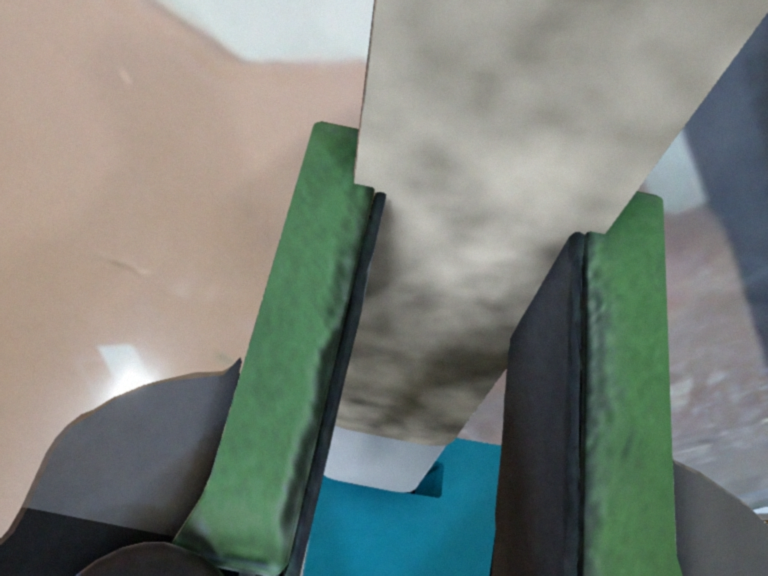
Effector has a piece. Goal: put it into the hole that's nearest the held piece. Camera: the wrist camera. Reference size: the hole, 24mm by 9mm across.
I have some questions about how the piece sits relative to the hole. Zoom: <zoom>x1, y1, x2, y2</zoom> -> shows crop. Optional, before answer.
<zoom>170, 306, 440, 576</zoom>
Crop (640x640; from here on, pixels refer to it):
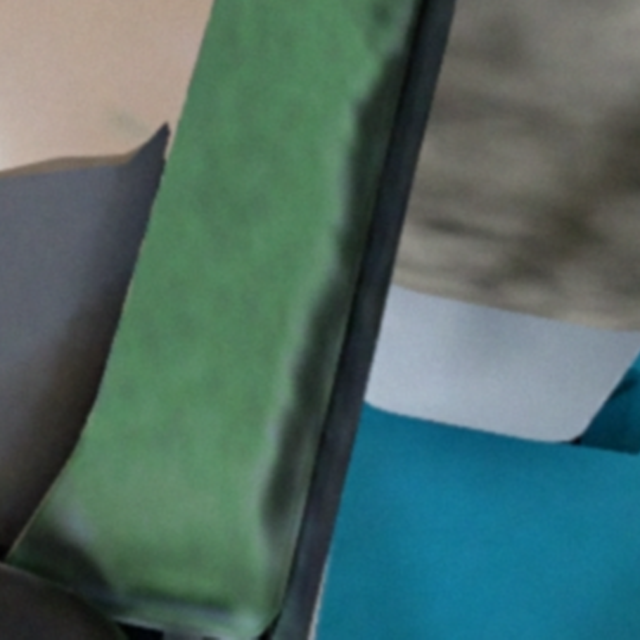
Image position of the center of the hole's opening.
[538, 394]
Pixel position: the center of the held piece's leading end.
[471, 389]
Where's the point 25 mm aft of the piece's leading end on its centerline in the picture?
[498, 317]
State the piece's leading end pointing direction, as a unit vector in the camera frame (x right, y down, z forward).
[-0.12, 0.51, 0.85]
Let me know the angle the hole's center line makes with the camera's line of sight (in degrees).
13.7
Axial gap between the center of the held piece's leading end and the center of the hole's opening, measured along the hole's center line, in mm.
Hard to tell from nearly end-on: about 0 to 14 mm. A side view would settle it.
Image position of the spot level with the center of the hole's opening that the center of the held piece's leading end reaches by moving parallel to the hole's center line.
[465, 394]
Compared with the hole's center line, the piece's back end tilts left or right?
Left
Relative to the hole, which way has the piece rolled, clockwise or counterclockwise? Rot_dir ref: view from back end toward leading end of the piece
Clockwise
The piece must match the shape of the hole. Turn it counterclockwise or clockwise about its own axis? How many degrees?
2.3° counterclockwise
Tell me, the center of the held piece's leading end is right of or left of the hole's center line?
Left
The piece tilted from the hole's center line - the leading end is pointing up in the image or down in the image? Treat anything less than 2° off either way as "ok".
Down
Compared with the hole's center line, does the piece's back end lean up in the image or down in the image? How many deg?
6.1° up
